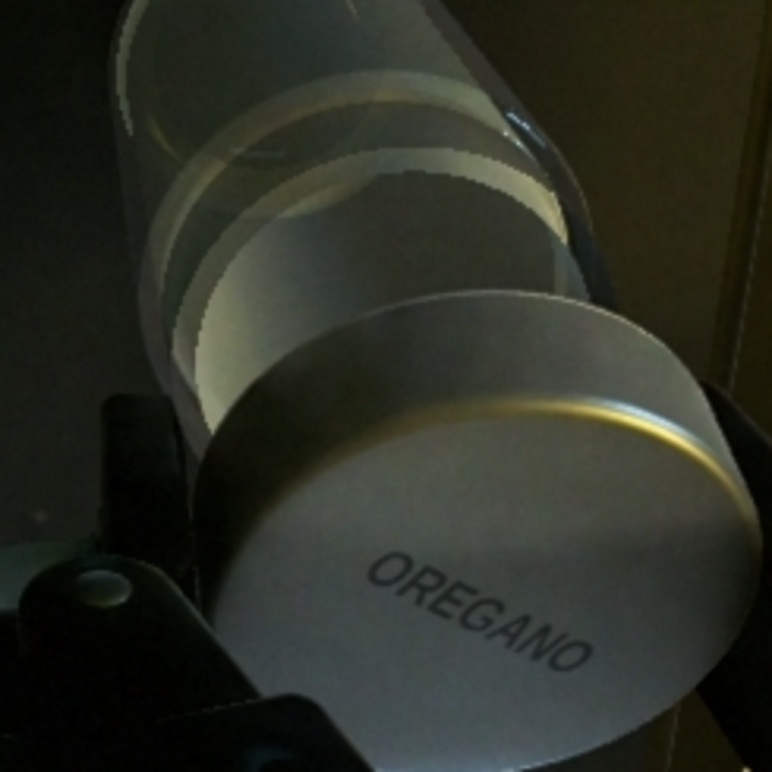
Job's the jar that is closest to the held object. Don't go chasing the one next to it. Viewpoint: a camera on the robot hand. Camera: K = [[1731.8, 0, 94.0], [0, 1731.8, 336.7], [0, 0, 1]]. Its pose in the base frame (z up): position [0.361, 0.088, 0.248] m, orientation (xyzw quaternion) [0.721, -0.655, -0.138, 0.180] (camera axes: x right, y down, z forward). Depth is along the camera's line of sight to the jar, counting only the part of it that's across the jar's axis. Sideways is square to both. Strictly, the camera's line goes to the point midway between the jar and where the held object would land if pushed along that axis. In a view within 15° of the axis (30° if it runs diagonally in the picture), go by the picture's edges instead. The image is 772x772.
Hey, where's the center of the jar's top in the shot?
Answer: (371, 300)
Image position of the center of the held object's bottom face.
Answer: (450, 493)
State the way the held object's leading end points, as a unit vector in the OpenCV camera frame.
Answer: [-0.02, -0.63, 0.78]
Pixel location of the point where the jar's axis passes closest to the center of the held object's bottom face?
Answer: (415, 403)
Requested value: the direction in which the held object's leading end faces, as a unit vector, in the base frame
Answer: [0.22, 0.01, -0.98]
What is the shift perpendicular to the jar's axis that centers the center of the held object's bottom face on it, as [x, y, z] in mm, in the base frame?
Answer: [8.4, 4.7, 0.0]
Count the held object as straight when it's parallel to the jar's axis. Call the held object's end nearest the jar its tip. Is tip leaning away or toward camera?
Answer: toward
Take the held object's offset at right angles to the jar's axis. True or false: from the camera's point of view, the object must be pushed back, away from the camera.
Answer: False
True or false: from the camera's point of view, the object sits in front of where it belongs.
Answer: False
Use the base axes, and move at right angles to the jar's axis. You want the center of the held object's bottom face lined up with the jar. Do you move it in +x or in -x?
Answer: +x
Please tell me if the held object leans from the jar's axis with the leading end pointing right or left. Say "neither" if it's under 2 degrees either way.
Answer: Right
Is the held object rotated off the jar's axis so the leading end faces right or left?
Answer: Right
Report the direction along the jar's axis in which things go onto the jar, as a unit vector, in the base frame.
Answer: [0.00, 0.00, -1.00]
